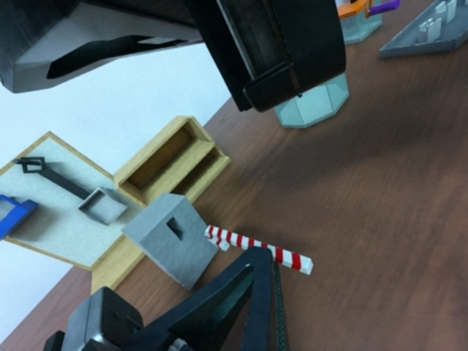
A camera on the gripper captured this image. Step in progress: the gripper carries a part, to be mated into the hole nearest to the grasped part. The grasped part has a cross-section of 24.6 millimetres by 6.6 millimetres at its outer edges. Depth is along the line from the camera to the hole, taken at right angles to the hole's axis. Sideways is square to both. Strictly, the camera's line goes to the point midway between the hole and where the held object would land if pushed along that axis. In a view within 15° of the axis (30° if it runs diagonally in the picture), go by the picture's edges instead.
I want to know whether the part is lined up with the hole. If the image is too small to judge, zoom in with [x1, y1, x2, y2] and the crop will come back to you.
[140, 180, 300, 340]
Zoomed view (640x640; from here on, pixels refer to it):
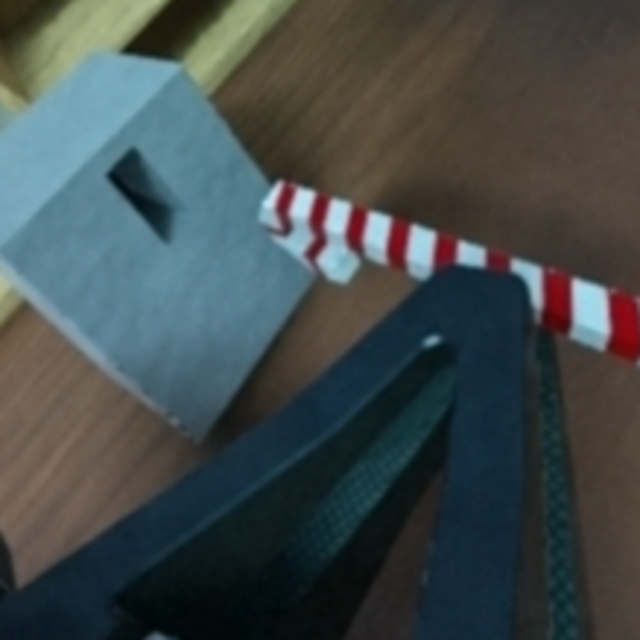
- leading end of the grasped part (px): [275, 218]
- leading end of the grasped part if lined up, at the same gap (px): [228, 227]
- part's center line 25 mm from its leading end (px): [348, 246]
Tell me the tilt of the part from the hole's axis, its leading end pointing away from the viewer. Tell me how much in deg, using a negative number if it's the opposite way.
1
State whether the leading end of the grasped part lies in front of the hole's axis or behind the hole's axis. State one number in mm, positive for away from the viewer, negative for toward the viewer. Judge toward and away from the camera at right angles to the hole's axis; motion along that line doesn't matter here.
12.1
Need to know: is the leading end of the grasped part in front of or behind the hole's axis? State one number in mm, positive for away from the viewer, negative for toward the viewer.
12.1
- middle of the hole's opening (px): [150, 196]
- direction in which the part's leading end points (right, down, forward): [-0.71, -0.02, 0.70]
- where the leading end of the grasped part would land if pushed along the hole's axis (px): [196, 189]
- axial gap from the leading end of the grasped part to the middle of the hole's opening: 33.0 mm
